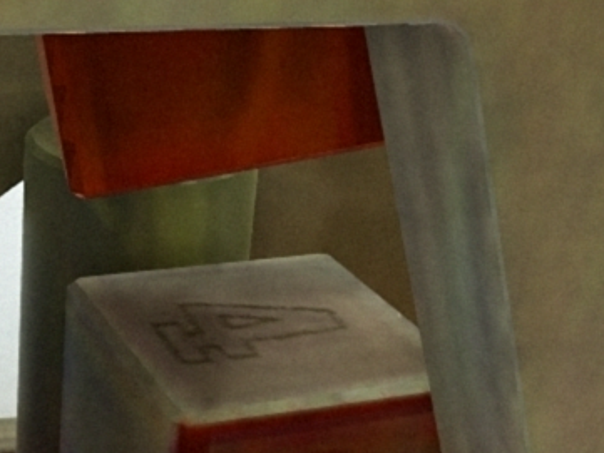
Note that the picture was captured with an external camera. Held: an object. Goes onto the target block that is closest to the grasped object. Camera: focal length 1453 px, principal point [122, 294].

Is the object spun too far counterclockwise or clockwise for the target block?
Clockwise
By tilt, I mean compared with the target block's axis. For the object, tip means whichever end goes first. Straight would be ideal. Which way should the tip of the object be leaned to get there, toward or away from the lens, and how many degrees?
Toward the lens, 4°
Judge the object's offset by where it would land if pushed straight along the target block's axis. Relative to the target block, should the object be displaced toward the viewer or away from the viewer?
Toward the viewer
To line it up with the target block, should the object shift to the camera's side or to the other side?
the camera's side
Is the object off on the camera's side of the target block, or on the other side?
the other side
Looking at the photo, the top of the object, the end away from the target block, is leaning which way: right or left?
left
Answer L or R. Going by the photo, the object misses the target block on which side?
L
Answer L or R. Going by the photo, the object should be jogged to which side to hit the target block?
R
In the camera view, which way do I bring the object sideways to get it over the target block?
To the right
